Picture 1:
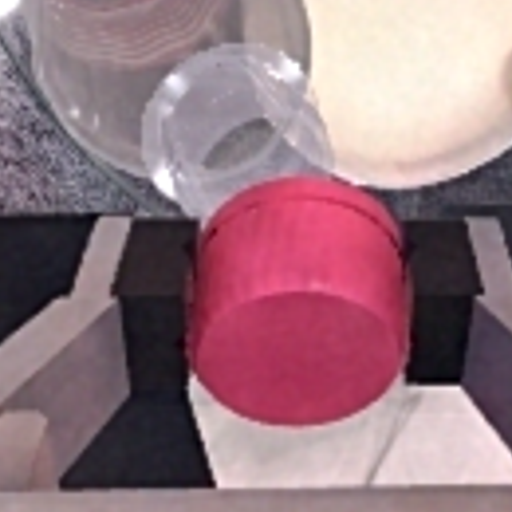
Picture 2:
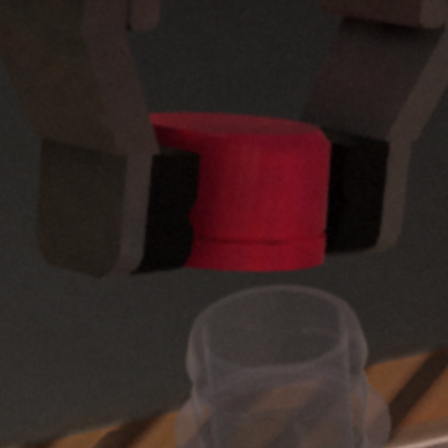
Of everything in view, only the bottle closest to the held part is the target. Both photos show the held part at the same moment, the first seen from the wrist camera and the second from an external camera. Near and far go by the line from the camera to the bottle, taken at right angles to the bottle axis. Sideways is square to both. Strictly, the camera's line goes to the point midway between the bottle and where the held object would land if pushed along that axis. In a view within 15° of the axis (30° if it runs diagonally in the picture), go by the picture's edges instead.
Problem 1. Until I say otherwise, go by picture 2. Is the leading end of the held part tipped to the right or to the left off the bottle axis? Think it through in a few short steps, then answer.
Leading end at [219, 253]
10 mm back along its center line: [224, 186]
If it were straight, that would be at [214, 194]
The difference has a component of 10.5 px to the right
At about 6.82 px/mm, that's 10.5 / 6.82 = 1.5 mm
Its rear end leans asin(1.5 / 10) = 9° that way, so its leading end points to the left
=> Left
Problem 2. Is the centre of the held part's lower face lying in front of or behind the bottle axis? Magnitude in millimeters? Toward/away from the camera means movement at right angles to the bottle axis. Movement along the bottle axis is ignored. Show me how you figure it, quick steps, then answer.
Picture 2: leading end at [219, 253], bottle at [274, 328]
Picture 1: leading end at [300, 254], bottle at [262, 176]
Let g be the gap along the axis, d the offset away from picture 2's camera, and s the offset to the right in picture 2
s ≈ -7.1 mm
In picture 2 it looks 11.8 mm out along the axis: 0.85 g + 0.53 d + 0.01 s = 11.8
In picture 1 it looks -1.3 mm across the axis (right is positive): -0.93 d - 0.38 s = -1.3
Solving: g = 11.3 mm, d = 4.3 mm
=> 4.3 mm behind
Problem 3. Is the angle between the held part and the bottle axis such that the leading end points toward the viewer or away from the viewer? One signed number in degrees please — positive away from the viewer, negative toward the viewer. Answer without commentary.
-21
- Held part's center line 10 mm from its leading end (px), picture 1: [299, 306]
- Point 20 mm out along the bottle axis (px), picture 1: [306, 246]
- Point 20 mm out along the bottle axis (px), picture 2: [264, 211]
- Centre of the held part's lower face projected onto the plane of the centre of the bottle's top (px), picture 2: [225, 317]
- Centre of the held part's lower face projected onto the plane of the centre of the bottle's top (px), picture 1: [277, 215]
